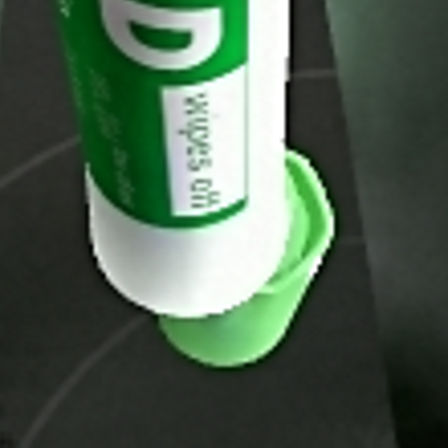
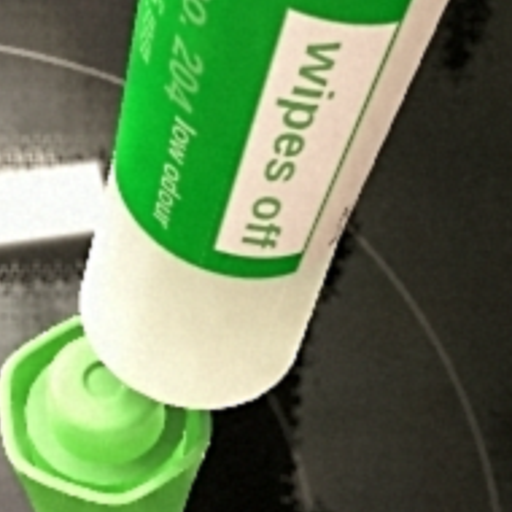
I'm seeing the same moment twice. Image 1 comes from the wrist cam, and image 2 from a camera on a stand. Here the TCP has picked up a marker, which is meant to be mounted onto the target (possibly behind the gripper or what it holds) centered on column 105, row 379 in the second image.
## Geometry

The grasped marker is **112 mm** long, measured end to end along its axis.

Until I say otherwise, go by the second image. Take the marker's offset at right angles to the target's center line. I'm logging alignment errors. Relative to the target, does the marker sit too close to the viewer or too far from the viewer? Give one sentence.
It sits too far from the viewer.
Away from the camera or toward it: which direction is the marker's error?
Away from the camera.
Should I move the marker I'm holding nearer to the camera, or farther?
I should move it nearer.
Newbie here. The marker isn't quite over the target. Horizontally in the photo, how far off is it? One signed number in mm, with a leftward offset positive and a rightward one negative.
-7 mm
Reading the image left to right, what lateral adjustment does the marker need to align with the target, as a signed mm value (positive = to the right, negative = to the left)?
-7 mm
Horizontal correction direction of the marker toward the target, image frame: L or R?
L
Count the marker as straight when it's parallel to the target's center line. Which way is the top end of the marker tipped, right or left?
It's tipped right.
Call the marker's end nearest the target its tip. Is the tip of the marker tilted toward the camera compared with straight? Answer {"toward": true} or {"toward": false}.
{"toward": true}
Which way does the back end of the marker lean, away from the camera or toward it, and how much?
Away from the camera, 3 degrees.
